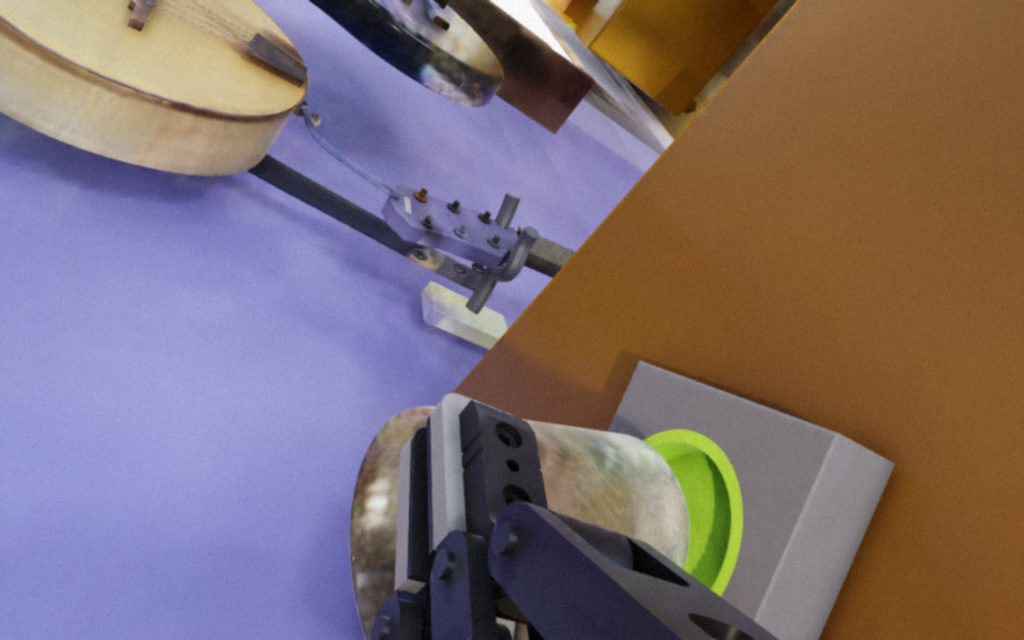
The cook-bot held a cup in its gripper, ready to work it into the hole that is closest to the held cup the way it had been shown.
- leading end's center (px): (626, 519)
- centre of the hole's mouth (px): (657, 531)
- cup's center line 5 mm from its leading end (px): (615, 521)
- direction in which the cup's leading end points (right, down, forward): [0.75, 0.01, 0.66]
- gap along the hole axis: 15.4 mm
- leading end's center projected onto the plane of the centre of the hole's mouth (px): (659, 531)

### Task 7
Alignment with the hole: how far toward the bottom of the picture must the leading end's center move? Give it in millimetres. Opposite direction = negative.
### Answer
0.5

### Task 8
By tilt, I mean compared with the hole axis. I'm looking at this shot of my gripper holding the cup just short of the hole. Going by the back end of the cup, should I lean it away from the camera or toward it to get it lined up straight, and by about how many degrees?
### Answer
Away from the camera, 9°

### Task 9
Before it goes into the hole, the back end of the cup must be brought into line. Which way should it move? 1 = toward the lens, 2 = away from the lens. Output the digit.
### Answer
2

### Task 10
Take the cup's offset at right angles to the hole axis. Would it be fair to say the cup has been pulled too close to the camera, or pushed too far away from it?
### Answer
pulled

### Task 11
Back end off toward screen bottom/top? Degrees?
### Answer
Toward screen bottom, 21°

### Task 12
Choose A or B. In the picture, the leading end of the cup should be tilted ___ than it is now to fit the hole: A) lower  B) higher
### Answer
A
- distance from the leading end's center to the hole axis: 1.2 mm
